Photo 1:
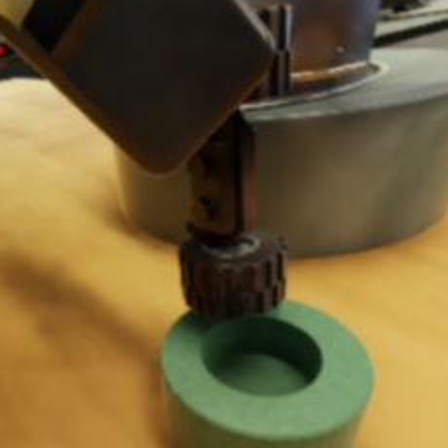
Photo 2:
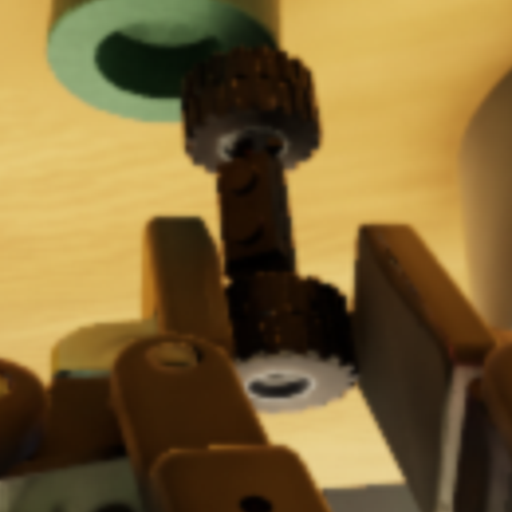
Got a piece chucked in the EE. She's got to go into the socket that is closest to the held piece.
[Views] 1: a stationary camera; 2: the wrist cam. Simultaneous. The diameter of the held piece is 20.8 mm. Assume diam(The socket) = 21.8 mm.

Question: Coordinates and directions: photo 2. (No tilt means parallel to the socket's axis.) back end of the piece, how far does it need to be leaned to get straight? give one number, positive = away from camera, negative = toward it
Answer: +2.3°
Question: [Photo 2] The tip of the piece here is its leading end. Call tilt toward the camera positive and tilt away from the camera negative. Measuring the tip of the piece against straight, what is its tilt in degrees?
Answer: -2.3°
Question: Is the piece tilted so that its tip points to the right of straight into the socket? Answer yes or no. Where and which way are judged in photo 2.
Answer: no
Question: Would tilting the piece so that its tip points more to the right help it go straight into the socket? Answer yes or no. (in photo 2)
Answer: yes
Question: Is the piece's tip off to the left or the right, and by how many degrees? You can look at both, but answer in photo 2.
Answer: The left, 5.1°
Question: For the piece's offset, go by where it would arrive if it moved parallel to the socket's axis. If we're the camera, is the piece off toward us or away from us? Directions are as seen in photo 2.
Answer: toward us
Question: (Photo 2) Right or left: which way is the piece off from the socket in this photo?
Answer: It's off to the right.
